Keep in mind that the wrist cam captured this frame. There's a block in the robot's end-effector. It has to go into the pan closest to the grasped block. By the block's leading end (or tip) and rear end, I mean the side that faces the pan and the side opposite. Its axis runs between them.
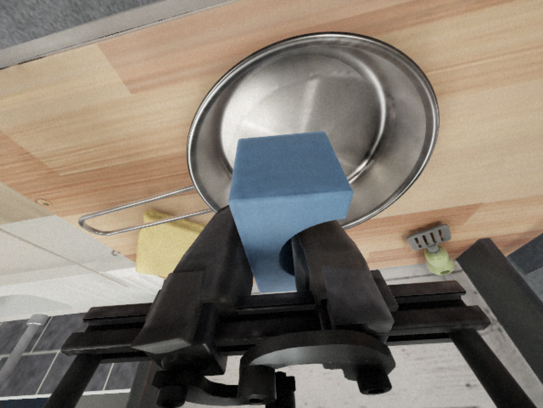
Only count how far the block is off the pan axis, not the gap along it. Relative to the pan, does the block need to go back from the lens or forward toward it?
Forward toward the lens, 4.1 mm.
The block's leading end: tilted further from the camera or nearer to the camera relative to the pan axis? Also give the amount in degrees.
2 degrees further
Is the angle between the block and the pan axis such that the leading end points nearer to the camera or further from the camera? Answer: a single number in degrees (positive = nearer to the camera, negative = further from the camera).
-2
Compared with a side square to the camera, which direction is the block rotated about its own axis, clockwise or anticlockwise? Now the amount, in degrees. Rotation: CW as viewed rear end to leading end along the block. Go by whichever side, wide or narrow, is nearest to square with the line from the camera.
3 degrees clockwise
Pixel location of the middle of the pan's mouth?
(308, 180)
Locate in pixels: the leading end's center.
(284, 198)
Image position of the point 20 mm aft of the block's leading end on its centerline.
(288, 235)
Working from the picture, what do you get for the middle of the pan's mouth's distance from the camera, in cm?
8.9 cm
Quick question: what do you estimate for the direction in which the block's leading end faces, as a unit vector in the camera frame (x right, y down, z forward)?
[-0.03, -0.73, 0.69]
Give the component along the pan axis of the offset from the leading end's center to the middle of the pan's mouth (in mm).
4.1
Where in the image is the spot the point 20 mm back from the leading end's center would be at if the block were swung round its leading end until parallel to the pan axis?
(289, 236)
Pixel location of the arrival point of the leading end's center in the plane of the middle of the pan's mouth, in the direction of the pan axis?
(283, 191)
